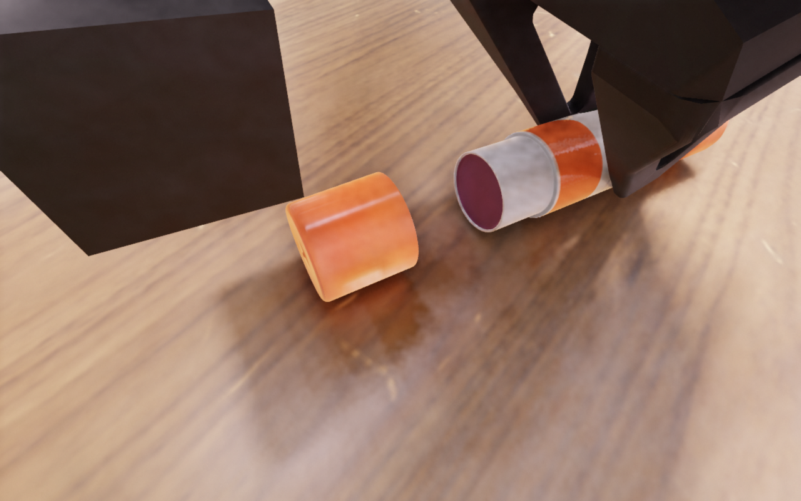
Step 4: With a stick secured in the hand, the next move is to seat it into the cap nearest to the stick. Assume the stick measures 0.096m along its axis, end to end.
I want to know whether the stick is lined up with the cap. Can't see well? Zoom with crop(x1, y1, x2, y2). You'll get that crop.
crop(280, 70, 650, 440)
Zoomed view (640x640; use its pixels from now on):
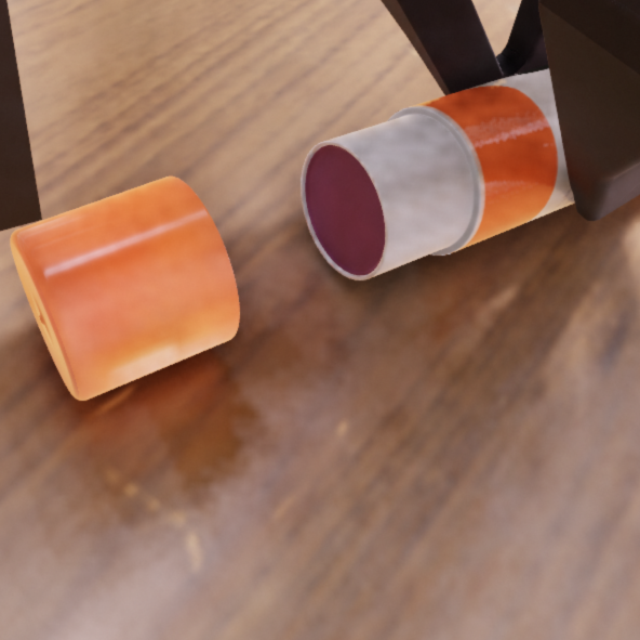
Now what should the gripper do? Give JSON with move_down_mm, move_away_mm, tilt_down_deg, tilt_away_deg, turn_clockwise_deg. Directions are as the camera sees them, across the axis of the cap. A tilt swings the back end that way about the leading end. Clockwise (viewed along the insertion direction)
{"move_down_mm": -1.2, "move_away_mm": 1.2, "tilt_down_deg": -1, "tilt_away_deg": 0, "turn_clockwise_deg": 0}
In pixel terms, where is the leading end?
[340, 212]
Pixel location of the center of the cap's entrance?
[196, 260]
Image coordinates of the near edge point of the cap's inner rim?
[223, 249]
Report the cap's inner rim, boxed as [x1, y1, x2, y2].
[161, 182, 236, 334]
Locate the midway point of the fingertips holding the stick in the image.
[553, 158]
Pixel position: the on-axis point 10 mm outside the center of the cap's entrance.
[250, 239]
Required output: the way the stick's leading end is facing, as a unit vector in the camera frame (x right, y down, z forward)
[-0.89, 0.34, -0.31]
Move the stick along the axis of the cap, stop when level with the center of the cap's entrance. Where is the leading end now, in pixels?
[201, 266]
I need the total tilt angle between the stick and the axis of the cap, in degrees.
1°
